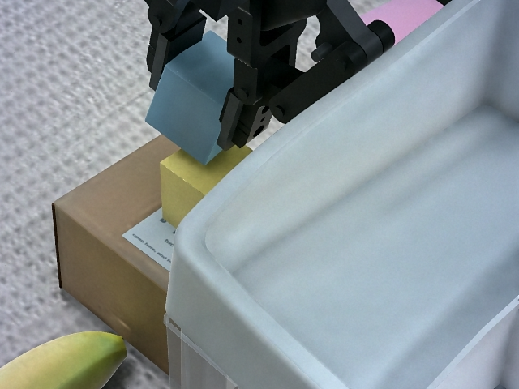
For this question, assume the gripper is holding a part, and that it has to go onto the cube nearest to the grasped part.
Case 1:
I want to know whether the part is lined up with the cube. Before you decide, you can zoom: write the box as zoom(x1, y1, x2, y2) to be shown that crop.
zoom(90, 50, 350, 310)
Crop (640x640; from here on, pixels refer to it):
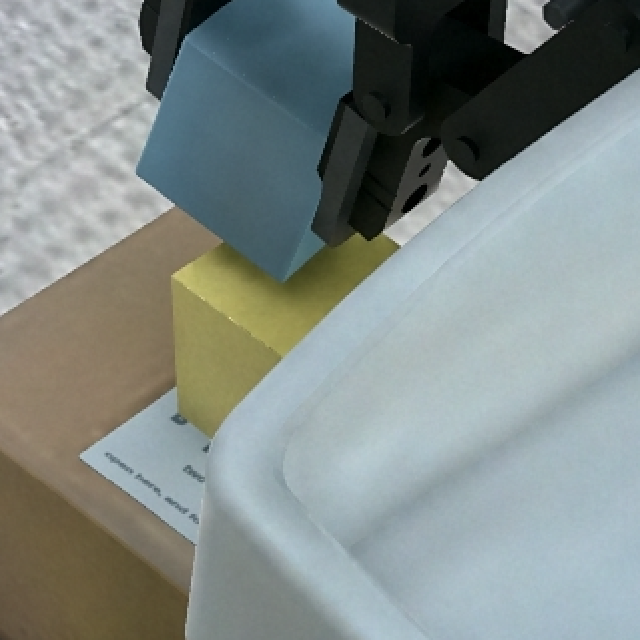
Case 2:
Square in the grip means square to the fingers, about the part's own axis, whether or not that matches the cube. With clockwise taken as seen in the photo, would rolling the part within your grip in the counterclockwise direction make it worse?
Yes
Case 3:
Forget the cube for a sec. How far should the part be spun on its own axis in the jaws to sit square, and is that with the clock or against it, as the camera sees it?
7 degrees with the clock
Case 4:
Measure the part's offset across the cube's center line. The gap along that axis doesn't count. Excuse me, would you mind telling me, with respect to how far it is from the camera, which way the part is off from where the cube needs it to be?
Too far from the camera
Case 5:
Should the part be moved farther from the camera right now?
No
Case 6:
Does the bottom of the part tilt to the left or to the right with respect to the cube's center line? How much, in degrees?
16 degrees left
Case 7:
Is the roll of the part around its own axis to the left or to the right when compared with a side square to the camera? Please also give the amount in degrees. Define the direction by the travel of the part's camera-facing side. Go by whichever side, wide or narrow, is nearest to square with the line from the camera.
19 degrees left
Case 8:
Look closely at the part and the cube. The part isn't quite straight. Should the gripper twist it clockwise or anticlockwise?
clockwise
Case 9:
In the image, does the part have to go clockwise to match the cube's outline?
Yes.
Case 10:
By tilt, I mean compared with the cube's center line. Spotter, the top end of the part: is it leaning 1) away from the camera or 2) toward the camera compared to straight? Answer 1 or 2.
2
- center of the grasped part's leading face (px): x=260, y=183
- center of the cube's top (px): x=311, y=278
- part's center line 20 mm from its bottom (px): x=292, y=107
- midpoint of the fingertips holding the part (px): x=282, y=123
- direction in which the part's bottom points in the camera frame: [-0.31, 0.62, 0.72]
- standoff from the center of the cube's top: 6.5 mm
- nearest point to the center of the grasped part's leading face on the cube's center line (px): x=312, y=251
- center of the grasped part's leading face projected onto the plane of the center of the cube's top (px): x=260, y=210
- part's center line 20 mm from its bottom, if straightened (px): x=260, y=97
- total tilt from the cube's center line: 17 degrees
